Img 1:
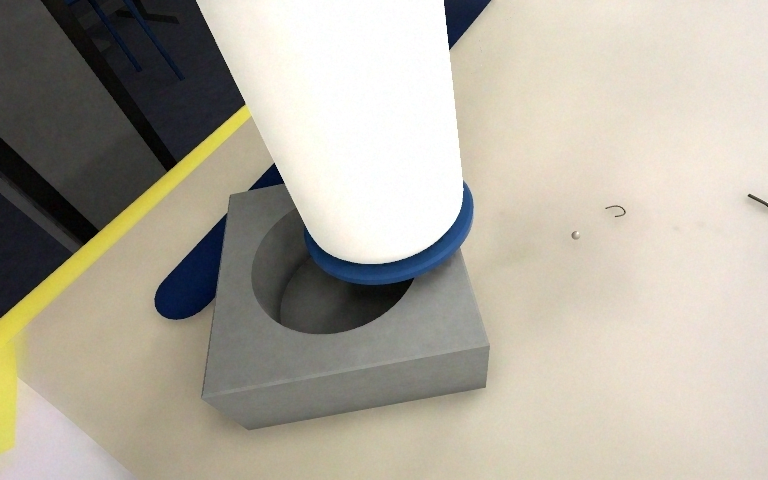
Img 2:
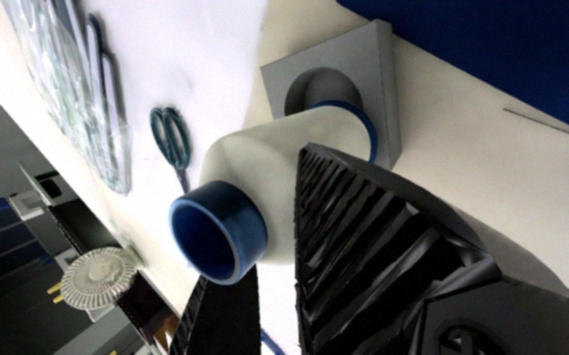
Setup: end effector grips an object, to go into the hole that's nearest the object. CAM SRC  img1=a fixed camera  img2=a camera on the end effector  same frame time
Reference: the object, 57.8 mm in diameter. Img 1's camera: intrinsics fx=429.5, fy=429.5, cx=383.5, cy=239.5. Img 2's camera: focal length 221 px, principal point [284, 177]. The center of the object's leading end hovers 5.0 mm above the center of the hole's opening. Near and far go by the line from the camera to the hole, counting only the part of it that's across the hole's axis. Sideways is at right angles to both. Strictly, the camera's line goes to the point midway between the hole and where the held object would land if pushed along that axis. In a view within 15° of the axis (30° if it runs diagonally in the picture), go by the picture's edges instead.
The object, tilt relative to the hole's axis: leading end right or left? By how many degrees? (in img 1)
right, 2 deg
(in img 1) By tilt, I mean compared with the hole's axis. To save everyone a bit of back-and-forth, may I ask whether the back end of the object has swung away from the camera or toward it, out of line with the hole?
Away
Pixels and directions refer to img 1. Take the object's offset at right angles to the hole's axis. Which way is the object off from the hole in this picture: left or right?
right
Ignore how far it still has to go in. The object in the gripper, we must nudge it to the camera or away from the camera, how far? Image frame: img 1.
To the camera, 4.6 mm.
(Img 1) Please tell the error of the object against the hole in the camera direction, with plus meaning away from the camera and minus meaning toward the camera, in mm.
+4.6 mm
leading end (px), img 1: [387, 217]
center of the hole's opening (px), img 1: [334, 254]
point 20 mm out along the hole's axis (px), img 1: [319, 216]
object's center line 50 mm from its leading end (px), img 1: [349, 80]
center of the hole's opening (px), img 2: [320, 114]
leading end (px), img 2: [332, 144]
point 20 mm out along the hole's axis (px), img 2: [305, 121]
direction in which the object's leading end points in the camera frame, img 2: [0.49, -0.37, 0.79]
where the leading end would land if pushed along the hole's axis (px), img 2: [335, 142]
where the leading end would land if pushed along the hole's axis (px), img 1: [389, 227]
